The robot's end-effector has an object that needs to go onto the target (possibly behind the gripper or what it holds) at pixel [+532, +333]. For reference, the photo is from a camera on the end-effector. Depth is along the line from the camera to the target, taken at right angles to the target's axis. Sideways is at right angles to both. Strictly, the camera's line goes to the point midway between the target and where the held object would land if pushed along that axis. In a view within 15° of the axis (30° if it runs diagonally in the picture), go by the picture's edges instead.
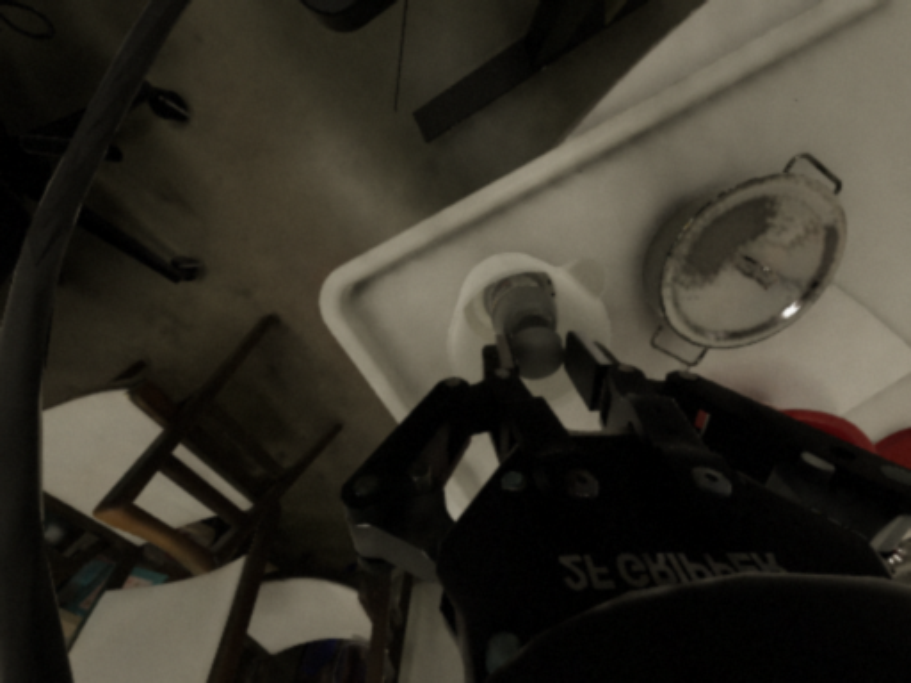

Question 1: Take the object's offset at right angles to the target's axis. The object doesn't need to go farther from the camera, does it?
No, it doesn't.

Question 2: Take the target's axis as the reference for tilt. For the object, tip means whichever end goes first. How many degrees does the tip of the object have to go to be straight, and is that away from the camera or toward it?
13.3°, away from the camera

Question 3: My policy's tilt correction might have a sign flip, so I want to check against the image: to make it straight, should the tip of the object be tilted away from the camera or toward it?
The tip should be tilted away from the camera.

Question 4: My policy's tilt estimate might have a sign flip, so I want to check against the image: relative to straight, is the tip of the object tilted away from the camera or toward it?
The tip is tilted toward the camera.

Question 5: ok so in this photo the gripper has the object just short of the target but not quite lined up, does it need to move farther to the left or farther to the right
farther to the right

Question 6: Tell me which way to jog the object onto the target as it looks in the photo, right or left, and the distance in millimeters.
Right, 3.4 millimeters
